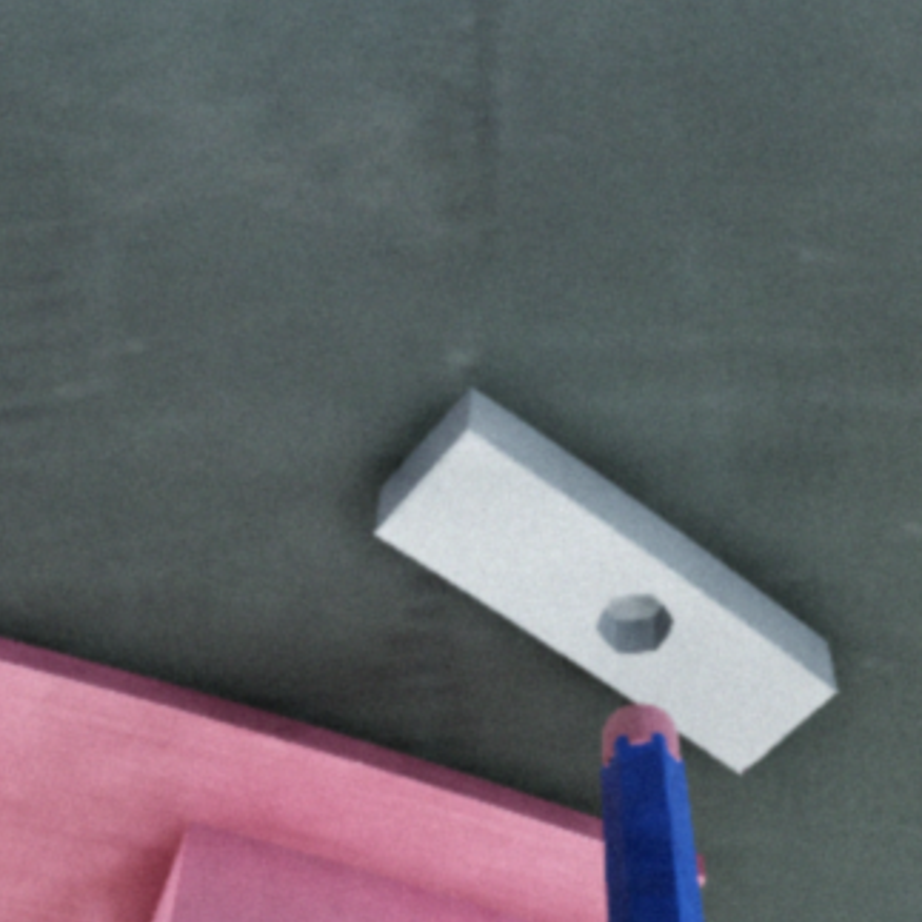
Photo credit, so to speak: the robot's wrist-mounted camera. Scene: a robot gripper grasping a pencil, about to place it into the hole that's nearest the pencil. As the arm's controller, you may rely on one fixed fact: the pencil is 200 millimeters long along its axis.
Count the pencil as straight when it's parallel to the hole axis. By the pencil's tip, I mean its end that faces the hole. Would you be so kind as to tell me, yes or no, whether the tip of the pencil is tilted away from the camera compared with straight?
Yes
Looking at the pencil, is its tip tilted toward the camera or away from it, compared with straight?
away
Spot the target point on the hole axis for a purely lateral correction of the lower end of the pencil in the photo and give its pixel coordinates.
[644, 748]
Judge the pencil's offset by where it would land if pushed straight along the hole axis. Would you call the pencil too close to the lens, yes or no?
Yes
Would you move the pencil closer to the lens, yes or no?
No
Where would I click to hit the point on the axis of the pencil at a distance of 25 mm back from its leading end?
[646, 816]
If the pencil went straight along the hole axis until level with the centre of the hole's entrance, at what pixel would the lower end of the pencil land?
[630, 610]
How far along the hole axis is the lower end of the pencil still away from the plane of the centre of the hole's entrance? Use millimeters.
33.6 mm
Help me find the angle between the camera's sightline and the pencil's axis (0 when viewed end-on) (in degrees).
26°
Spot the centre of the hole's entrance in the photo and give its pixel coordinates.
[634, 624]
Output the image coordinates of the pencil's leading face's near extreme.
[636, 700]
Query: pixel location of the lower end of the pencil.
[639, 733]
